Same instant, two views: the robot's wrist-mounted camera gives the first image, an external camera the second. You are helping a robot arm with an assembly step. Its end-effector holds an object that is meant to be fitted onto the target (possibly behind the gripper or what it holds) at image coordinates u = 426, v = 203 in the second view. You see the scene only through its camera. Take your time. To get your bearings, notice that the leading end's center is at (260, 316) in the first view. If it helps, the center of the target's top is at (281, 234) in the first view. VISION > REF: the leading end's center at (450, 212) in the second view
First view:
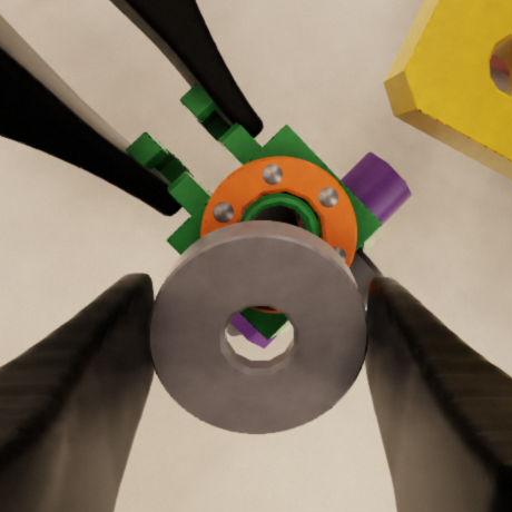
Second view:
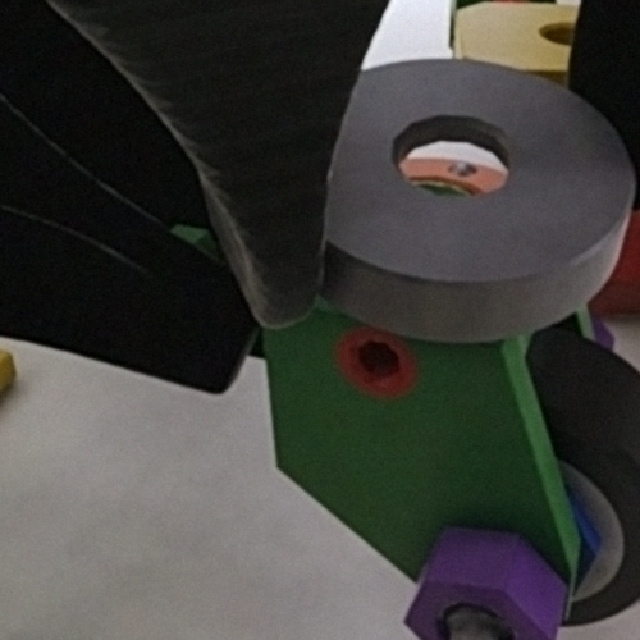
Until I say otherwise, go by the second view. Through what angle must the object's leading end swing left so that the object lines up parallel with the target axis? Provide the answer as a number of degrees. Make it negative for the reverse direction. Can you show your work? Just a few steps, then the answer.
Leading end at (450, 212)
10 mm back along its center line: (455, 156)
If it were straight, that would be at (452, 146)
The difference has a component of 2.9 px right
At about 7.58 px/mm, that's 2.9 / 7.58 = 0.4 mm
Its tail end leans asin(0.4 / 10) = 2° that way, so its leading end points left
So: -2
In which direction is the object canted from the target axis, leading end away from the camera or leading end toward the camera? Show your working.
Leading end at (450, 212)
10 mm back along its center line: (455, 156)
If it were straight, that would be at (452, 146)
The difference has a component of 7.4 px toward the camera
At about 3.23 px/mm, that's 7.4 / 3.23 = 2.3 mm
Its tail end leans asin(2.3 / 10) = 13° that way, so its leading end points away from the camera
So: away
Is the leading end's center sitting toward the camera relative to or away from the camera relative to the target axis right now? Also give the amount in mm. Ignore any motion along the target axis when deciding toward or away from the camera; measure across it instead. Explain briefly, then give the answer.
Leading end at (450, 212), target at (426, 203)
Gap along the axis ≈ 8.7 mm
Pushed straight on, it lands at (448, 265)
Its miss has a component of 61.2 px toward the camera
Scale that way ≈ 3.32 px/mm
Offset = 61.2 / 3.32 = 18.4 mm
So: 18.4 mm toward
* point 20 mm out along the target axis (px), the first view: (290, 244)
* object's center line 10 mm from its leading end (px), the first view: (259, 338)
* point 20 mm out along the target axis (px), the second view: (427, 86)
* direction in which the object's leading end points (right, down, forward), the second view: [-0.06, 0.73, 0.68]
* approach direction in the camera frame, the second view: [-0.02, 0.87, 0.49]
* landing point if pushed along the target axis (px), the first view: (258, 307)
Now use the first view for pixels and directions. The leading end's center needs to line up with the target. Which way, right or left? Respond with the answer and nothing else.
right
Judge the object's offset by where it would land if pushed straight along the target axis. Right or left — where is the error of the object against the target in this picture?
Left
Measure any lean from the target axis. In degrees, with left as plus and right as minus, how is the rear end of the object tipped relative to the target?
+4°
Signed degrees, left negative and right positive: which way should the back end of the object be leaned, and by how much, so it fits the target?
+4°
